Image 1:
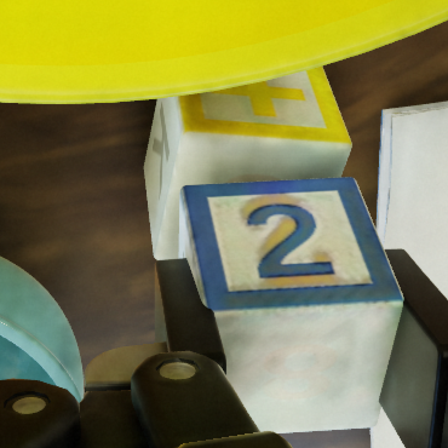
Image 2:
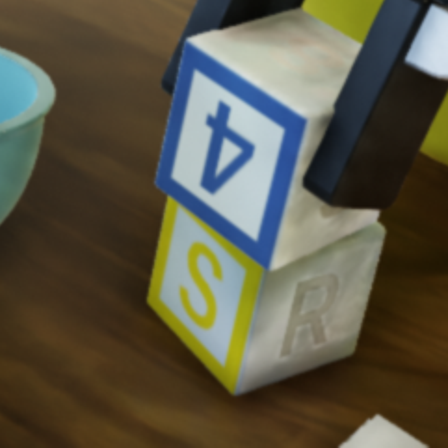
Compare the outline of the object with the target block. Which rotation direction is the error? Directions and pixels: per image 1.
Counterclockwise
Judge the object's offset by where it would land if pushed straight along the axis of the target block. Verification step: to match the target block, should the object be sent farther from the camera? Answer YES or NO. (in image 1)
NO
